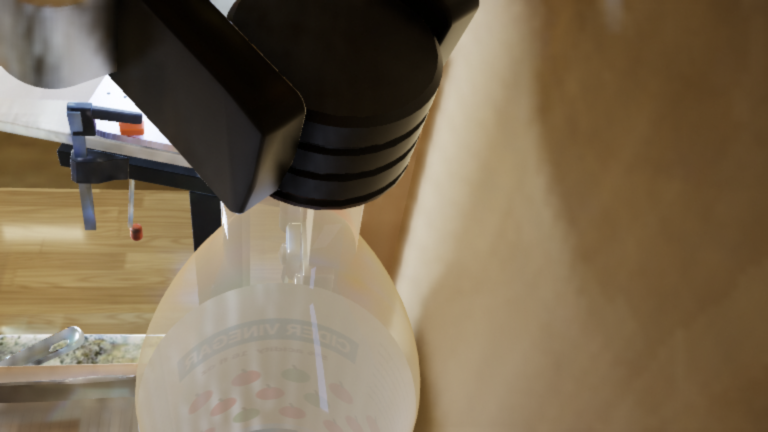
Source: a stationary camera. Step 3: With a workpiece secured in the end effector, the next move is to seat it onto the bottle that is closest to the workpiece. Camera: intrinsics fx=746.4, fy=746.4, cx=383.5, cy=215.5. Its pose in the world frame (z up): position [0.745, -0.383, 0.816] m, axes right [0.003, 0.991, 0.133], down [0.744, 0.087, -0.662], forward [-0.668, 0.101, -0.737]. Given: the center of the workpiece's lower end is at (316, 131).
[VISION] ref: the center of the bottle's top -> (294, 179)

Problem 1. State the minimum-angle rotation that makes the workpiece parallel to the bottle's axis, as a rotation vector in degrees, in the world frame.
[5, -6, 0]

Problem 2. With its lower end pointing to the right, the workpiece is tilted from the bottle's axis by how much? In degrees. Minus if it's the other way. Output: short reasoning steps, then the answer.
Lower end at (316, 131)
10 mm back along its center line: (327, 85)
If it were straight, that would be at (321, 79)
The difference has a component of 6.0 px to the right
At about 7.03 px/mm, that's 6.0 / 7.03 = 0.9 mm
Its rear end leans asin(0.9 / 10) = 5° that way, so its lower end points to the left
Final answer: -5

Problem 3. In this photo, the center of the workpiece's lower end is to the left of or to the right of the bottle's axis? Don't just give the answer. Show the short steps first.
Lower end at (316, 131), bottle at (294, 179)
Gap along the axis ≈ 15.1 mm
Pushed straight on, it lands at (310, 198)
Its miss has a component of 17.8 px to the right
Scale that way ≈ 5.93 px/mm
Offset = 17.8 / 5.93 = 3.0 mm
Final answer: right

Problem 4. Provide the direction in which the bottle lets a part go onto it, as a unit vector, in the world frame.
[0.00, 0.00, -1.00]

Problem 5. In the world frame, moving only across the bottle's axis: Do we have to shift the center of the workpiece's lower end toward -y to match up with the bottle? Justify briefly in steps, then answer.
Move to the right ≈ -3.0 mm, along [-0.01, 1.00, 0.00]
Move away from the viewer ≈ 4.1 mm, along [-1.00, -0.01, 0.00]
y: -3.0 × 1.0 + 4.1 × -0.01 = -3.0 mm
Final answer: yes

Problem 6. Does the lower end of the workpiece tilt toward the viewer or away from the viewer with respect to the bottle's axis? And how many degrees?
away, 6 degrees

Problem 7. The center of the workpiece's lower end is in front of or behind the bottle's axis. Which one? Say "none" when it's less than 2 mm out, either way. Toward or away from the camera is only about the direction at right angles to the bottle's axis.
in front

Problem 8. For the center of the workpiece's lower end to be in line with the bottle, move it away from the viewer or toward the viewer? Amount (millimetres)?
away, 4.1 mm

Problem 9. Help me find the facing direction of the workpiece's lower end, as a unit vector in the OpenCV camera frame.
[-0.22, 0.57, 0.79]

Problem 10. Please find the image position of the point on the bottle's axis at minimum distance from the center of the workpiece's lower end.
(298, 112)
